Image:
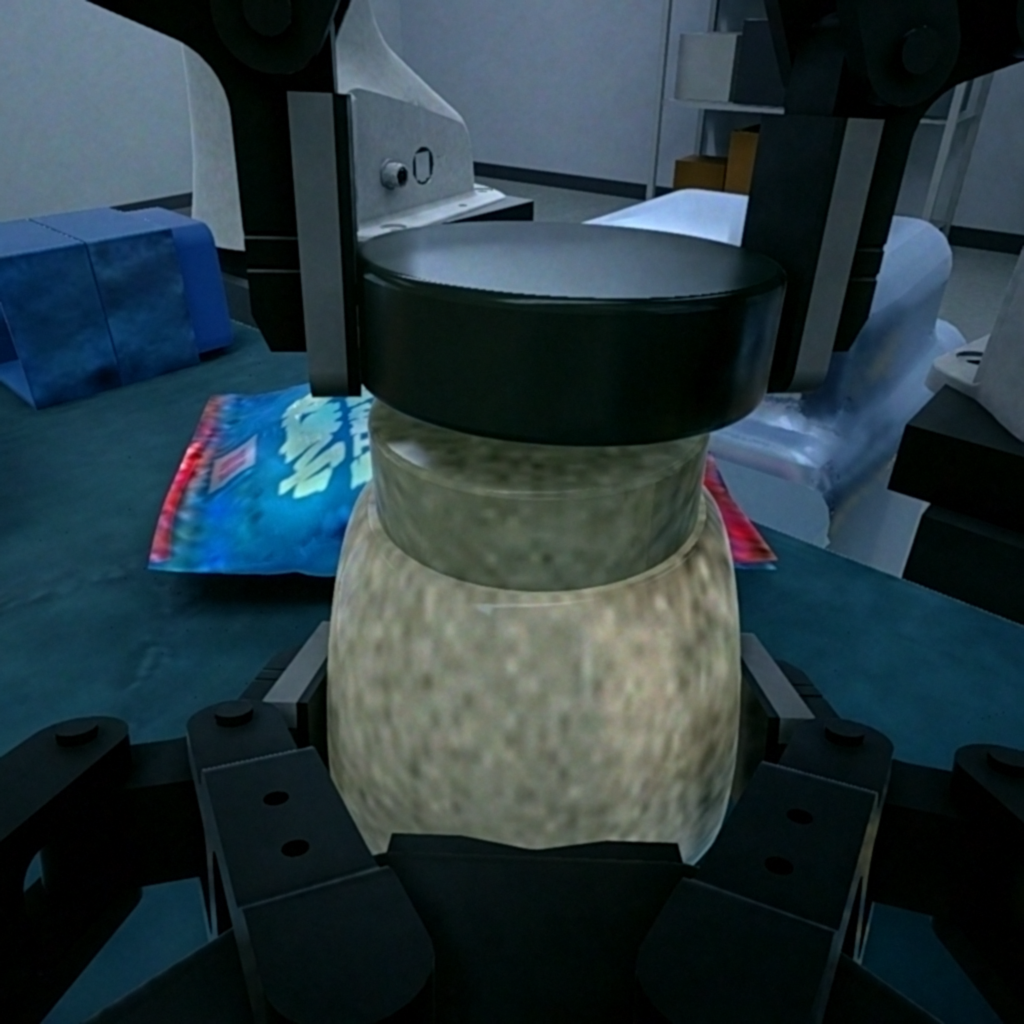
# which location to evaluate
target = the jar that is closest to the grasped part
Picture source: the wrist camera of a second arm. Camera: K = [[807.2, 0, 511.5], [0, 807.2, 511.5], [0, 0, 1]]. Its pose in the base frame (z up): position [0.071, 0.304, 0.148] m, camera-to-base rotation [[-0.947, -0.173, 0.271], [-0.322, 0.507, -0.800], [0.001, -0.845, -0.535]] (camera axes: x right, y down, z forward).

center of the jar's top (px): (538, 405)
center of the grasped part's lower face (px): (559, 372)
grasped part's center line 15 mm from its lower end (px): (565, 271)
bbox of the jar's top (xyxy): [366, 344, 712, 491]
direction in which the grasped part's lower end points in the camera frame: [-0.04, 0.89, 0.46]
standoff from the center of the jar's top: 7.4 mm
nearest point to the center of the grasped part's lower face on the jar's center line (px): (539, 362)
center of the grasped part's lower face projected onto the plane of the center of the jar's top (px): (557, 416)

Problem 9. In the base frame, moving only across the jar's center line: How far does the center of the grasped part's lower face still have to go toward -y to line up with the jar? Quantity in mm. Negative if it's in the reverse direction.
2.6

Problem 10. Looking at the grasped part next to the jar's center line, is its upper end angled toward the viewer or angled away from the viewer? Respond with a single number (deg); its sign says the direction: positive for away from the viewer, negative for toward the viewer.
4.9

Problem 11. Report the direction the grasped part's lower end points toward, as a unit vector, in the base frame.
[0.01, 0.09, -1.00]

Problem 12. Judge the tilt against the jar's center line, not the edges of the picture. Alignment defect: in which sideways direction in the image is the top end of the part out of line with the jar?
Right

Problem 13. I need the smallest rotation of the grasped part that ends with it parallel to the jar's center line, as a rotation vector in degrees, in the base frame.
[-5, 0, 0]

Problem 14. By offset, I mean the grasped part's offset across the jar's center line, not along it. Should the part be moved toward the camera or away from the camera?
away from the camera

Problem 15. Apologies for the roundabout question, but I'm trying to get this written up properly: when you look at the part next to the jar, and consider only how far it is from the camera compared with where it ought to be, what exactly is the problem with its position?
It's too close to the camera
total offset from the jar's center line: 4.8 mm
